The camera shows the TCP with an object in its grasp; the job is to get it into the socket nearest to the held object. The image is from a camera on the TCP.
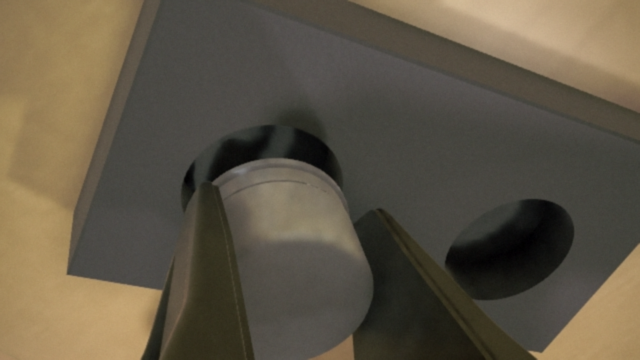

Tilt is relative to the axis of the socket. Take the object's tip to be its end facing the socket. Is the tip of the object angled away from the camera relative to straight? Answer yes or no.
yes
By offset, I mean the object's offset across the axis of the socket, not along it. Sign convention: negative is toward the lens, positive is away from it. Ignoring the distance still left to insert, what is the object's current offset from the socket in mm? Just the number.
3.4
